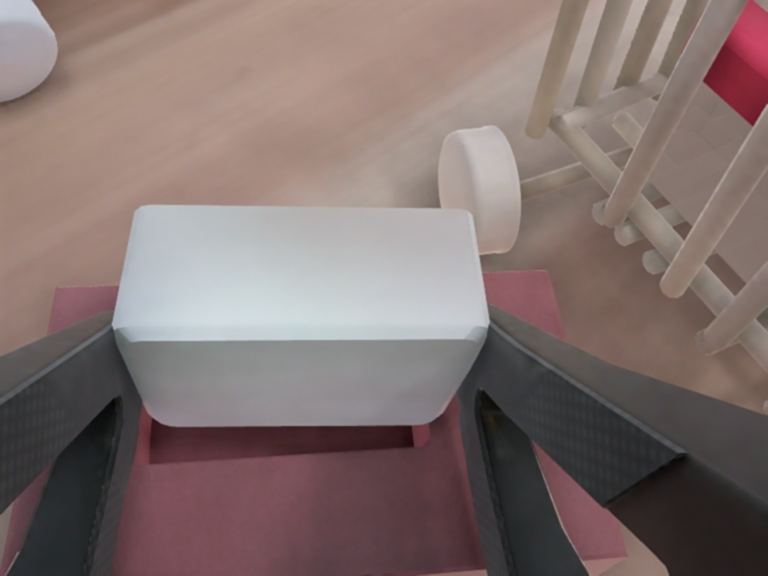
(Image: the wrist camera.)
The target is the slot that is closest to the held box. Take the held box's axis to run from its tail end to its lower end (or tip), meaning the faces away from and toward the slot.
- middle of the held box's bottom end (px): (303, 370)
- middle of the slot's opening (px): (279, 392)
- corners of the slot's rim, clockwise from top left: (135, 341), (415, 328), (431, 445), (120, 466)
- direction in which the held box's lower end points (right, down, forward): [-0.08, 0.56, 0.82]
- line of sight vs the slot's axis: 25°
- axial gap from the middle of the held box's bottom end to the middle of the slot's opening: 4 mm
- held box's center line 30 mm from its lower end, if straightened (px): (300, 275)
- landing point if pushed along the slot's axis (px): (304, 379)
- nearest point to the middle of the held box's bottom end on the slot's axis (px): (278, 383)

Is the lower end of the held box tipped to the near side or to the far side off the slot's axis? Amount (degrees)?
near side, 1°

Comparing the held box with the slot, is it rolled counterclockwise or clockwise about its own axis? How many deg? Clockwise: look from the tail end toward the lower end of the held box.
clockwise, 3°

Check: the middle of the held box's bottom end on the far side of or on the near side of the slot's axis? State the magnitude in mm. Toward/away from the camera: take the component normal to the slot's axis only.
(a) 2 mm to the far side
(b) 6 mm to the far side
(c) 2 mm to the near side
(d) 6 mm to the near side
a

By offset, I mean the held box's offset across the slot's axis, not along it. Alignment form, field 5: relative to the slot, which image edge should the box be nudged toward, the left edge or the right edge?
Left edge

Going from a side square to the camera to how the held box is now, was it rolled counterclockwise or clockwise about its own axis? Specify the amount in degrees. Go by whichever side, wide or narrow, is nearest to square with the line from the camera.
clockwise, 3°
